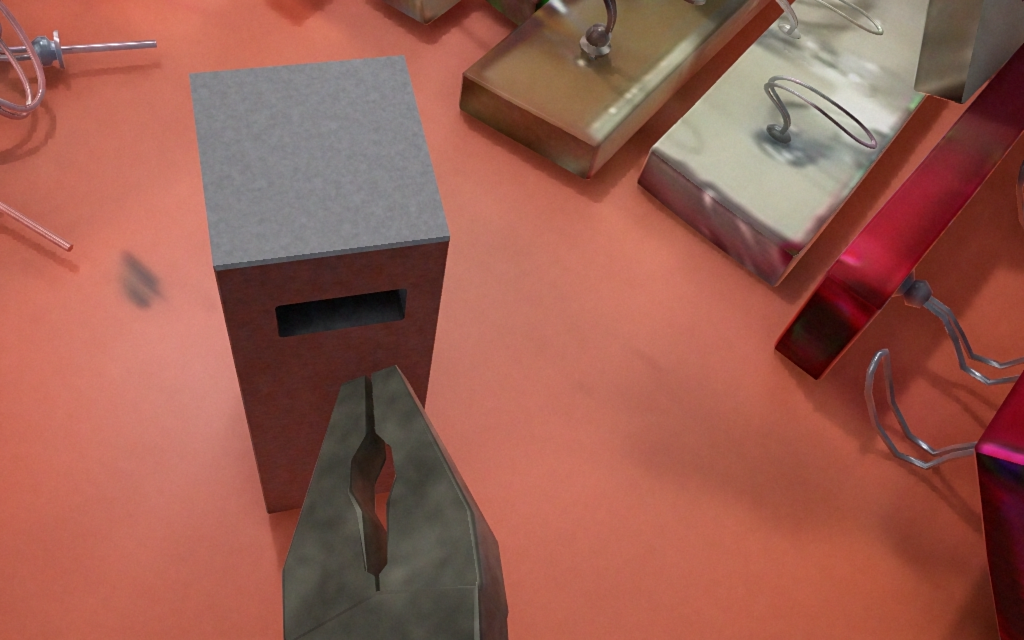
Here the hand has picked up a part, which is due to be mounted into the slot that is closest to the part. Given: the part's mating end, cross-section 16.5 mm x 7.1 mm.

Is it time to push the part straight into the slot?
Not yet. Swing the part's rear end 5 degrees right and 11 degrees to the far side, pivoting on its leading end. Roll it 24 degrees clockwise, as seen from its rear end. Move the part 2.7 mm left and 1.6 mm to the far side. Then guide it straight in.

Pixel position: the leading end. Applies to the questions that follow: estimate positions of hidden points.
(375, 381)

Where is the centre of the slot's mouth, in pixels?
(342, 313)

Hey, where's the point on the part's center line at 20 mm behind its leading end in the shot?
(386, 508)

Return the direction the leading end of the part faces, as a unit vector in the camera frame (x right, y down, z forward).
[-0.16, -0.76, 0.63]

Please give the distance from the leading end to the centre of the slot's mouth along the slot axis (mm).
12.5 mm

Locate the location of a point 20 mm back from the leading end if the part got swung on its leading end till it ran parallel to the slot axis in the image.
(402, 518)

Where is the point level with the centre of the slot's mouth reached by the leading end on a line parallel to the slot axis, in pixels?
(359, 304)

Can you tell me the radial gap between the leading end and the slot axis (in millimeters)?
3.1 mm
